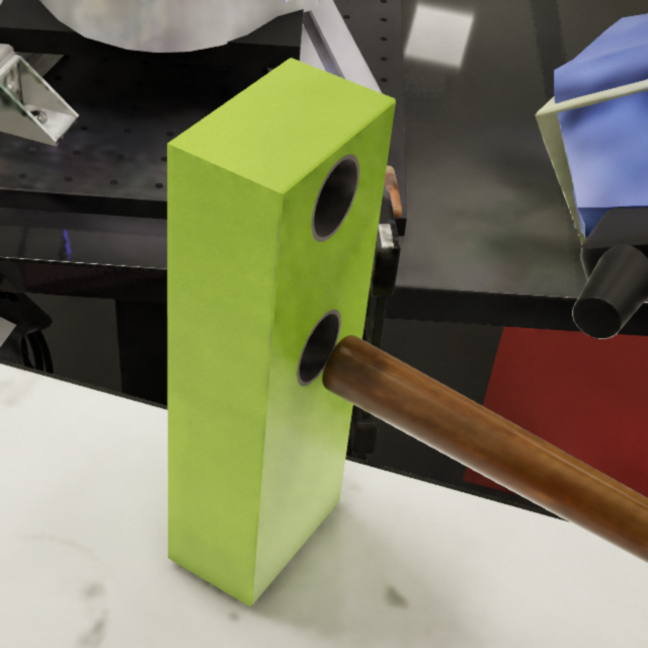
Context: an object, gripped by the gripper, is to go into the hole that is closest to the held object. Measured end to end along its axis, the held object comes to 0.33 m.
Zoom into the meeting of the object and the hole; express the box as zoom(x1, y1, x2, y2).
zoom(220, 240, 500, 520)
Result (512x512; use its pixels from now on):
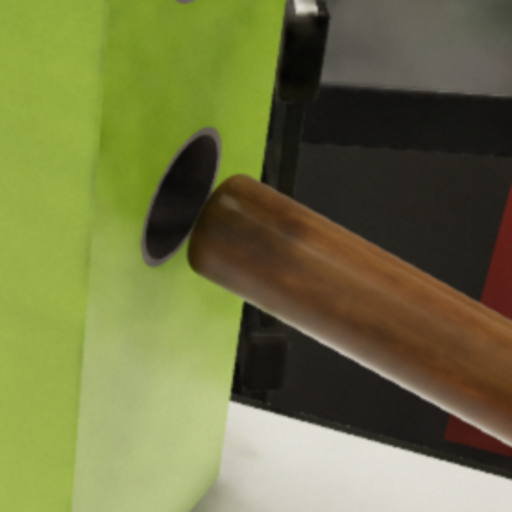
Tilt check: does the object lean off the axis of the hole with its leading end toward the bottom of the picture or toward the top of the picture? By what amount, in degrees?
2.9° up
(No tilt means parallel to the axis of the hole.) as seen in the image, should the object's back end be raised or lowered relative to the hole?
it should be raised.
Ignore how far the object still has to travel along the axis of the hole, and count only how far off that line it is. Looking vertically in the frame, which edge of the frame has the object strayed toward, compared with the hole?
The bottom edge
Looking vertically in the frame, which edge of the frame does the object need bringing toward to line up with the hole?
The top edge
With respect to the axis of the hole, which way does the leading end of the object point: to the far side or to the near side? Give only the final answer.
Near side
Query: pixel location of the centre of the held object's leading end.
(208, 216)
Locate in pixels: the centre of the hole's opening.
(182, 197)
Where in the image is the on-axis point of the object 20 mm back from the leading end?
(323, 280)
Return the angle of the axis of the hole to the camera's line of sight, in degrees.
69.7
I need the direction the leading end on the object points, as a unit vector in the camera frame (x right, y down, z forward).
[-0.83, -0.46, 0.31]
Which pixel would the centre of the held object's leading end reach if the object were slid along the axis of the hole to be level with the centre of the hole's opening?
(179, 202)
